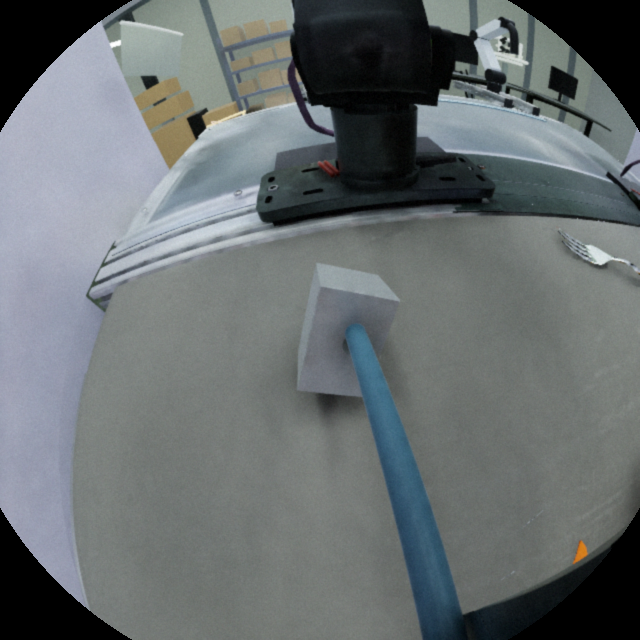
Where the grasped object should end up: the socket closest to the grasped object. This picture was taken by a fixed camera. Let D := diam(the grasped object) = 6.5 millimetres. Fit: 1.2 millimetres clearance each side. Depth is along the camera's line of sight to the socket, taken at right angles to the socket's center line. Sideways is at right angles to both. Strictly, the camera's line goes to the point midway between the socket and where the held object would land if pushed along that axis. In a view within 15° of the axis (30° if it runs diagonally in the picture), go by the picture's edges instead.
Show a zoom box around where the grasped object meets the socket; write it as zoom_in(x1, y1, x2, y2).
zoom_in(280, 280, 430, 430)
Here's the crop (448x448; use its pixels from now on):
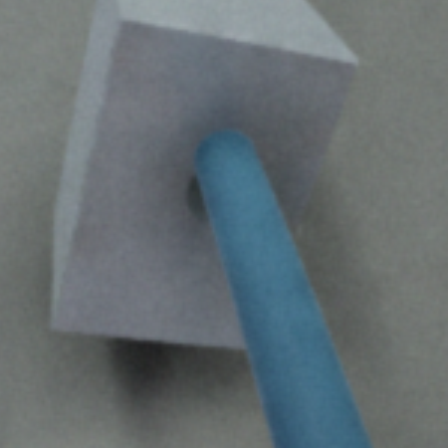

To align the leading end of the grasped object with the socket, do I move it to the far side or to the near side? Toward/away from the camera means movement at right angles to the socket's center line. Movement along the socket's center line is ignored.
Far side

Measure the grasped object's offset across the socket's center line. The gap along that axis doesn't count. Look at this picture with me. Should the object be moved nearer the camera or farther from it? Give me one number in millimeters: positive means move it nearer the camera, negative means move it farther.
-5.5 mm

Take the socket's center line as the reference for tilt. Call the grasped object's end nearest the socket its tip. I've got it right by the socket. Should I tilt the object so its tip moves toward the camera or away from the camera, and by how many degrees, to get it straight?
Tip away from the camera, 3°

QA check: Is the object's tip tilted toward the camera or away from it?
The tip is tilted 3° toward the camera.
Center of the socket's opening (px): (226, 193)
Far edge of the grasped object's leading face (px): (230, 175)
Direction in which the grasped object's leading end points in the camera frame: [-0.08, -0.50, 0.86]

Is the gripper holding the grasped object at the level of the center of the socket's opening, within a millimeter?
Yes
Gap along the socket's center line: 0.4 mm
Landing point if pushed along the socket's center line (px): (221, 149)
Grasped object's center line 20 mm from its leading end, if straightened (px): (263, 268)
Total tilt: 3 deg
